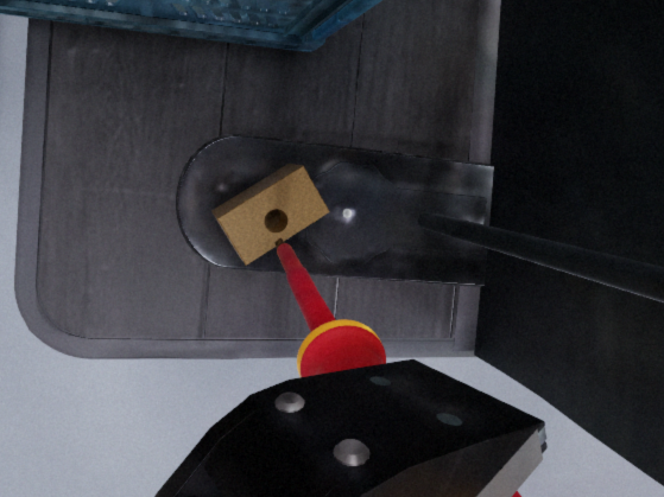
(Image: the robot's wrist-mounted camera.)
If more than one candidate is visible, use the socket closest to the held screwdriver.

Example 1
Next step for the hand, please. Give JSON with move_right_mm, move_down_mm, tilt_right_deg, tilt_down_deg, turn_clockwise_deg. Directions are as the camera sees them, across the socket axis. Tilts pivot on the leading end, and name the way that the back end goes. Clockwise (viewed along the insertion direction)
{"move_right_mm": 0.0, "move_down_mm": -9.0, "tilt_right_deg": 4, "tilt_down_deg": -8, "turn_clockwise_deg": 0}

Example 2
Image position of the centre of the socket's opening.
(276,221)

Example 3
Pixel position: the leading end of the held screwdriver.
(278,240)

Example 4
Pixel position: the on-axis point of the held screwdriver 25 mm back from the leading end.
(287,257)

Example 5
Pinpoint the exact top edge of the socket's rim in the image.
(276,208)

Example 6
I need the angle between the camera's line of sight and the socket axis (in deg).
16

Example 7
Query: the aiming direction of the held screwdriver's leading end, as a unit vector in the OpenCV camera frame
[-0.12, -0.19, 0.97]

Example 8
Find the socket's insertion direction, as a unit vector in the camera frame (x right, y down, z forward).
[-0.19, -0.05, 0.98]

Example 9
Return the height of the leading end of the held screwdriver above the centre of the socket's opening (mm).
6.3

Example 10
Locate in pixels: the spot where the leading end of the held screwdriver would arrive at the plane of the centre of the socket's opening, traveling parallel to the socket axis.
(276,237)

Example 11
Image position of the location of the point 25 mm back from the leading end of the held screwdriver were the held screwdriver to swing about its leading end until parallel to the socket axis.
(291,249)

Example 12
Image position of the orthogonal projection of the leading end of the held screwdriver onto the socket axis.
(279,222)
